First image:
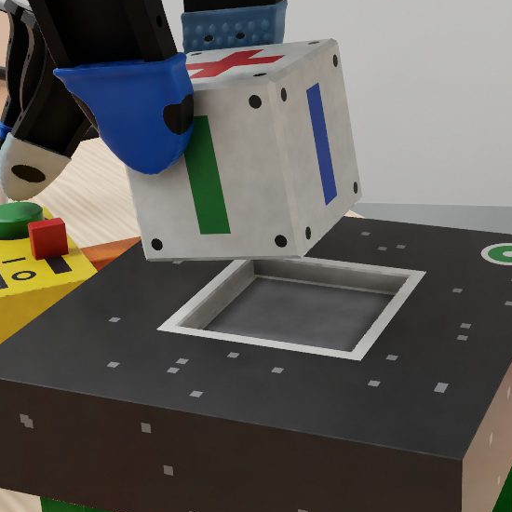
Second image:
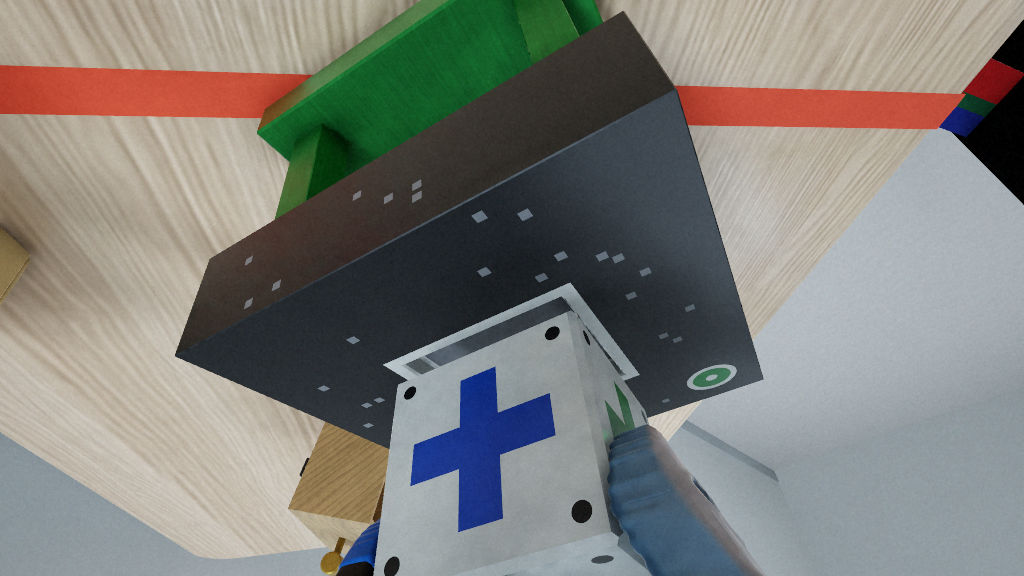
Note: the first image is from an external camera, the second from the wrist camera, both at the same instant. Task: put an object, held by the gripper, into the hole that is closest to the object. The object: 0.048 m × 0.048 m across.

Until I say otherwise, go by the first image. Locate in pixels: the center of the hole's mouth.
x=297, y=299
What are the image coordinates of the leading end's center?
x=257, y=230
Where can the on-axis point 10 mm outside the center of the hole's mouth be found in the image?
x=296, y=266
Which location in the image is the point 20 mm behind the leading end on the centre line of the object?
x=244, y=163
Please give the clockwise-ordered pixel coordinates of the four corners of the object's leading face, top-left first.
x=143, y=263, x=219, y=205, x=364, y=199, x=303, y=260
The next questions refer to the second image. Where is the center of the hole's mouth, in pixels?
x=521, y=370
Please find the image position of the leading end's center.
x=527, y=396
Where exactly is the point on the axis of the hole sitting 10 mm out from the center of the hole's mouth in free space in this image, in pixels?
x=526, y=399
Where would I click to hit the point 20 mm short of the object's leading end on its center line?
x=534, y=469
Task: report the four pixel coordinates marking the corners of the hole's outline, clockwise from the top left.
x=403, y=365, x=562, y=297, x=624, y=374, x=492, y=422
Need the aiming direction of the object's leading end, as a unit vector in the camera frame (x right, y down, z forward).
[-0.06, -0.68, 0.73]
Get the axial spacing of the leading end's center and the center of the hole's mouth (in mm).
16.7 mm
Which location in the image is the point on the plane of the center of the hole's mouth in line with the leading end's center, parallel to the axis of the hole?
x=518, y=342
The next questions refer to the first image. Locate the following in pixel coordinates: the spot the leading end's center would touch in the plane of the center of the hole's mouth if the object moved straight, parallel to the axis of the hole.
x=260, y=284
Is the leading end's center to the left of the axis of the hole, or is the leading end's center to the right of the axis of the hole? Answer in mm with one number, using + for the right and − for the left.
-10.2
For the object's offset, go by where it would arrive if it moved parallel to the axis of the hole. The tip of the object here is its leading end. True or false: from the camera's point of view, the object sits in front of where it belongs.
False
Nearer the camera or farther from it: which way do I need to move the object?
Nearer the camera.
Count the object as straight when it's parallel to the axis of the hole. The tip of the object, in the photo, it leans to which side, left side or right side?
right
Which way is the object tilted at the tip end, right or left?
Right
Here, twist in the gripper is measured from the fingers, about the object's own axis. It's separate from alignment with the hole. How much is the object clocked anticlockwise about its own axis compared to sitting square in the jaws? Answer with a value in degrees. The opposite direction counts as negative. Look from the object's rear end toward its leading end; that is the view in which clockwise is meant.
-1
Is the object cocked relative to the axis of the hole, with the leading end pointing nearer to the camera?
Yes
